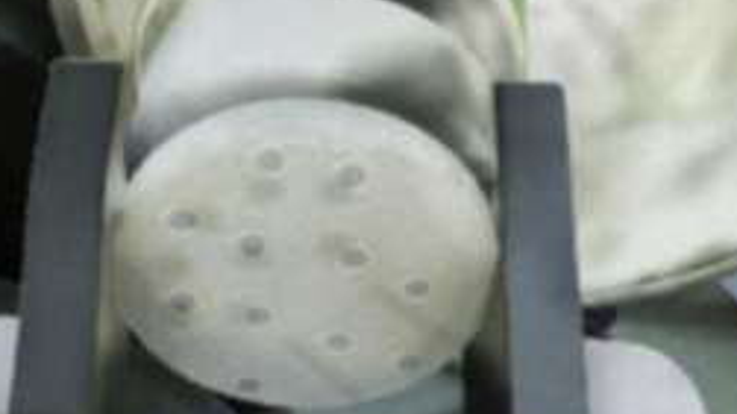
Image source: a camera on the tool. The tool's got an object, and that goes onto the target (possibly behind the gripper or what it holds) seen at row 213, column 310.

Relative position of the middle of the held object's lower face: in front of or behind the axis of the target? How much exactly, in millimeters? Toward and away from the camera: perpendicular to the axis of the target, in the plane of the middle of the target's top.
0 mm
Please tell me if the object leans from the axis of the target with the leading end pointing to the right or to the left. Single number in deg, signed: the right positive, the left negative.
-5
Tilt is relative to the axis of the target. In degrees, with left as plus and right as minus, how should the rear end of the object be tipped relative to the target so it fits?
+5°
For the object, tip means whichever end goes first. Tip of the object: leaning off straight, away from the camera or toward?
Away
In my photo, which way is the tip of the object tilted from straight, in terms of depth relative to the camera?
Away from the camera
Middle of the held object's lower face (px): (304, 252)
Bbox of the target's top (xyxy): [120, 72, 504, 319]
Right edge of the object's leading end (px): (490, 268)
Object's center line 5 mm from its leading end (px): (303, 286)
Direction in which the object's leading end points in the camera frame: [0.01, -0.64, 0.77]
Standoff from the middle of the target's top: 5 mm
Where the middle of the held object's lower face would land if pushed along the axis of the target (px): (309, 216)
